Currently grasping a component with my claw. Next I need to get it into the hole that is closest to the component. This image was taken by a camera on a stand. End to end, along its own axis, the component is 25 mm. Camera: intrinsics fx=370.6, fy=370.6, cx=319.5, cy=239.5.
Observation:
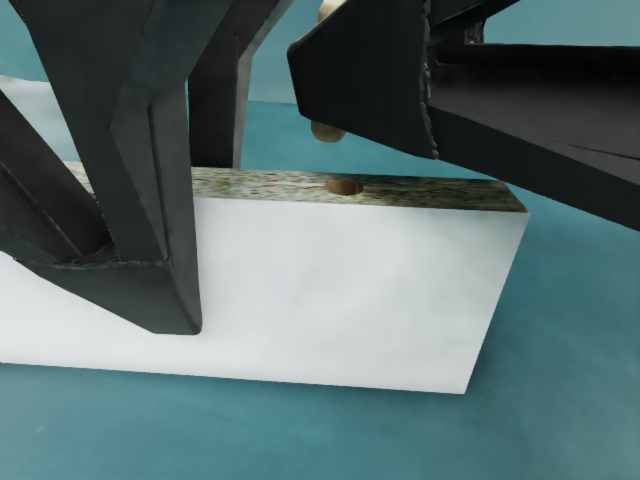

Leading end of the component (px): [328, 136]
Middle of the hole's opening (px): [343, 187]
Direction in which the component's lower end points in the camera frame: [-0.08, 0.75, 0.66]
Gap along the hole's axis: 8.2 mm
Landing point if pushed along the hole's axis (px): [327, 173]

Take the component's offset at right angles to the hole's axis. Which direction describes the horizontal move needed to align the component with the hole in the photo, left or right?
Right

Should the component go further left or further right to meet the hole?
right

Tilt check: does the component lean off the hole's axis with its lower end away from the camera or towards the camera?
Away

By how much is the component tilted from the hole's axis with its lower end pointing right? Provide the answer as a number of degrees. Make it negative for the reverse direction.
-4

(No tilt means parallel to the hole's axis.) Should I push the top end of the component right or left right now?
Left

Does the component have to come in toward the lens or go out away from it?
in

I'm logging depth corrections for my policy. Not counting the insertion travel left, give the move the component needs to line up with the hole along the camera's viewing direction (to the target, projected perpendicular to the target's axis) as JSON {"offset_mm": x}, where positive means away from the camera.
{"offset_mm": -7.3}
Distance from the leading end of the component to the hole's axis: 8.2 mm
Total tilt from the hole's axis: 10°
